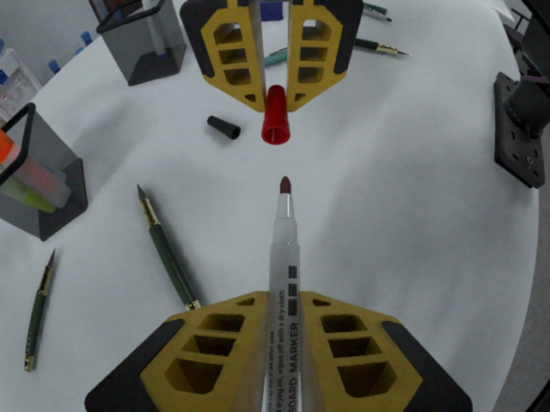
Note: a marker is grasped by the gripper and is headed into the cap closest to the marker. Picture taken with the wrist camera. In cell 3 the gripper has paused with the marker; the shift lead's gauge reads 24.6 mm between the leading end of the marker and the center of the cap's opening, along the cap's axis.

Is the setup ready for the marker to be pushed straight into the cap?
No. Swing the marker's tail end 7° to the near side, pivoting on its leading end. Shift the marker 4.4 mm left and 2.1 mm to the far side. Then slide it straight in.
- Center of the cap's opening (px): (275, 135)
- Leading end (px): (285, 176)
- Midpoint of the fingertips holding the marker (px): (284, 302)
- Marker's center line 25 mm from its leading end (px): (285, 235)
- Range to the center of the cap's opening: 12.5 cm
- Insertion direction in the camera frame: [0.02, -0.89, 0.45]
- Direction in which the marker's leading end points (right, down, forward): [0.02, -0.94, 0.35]
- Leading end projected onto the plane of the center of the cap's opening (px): (285, 133)
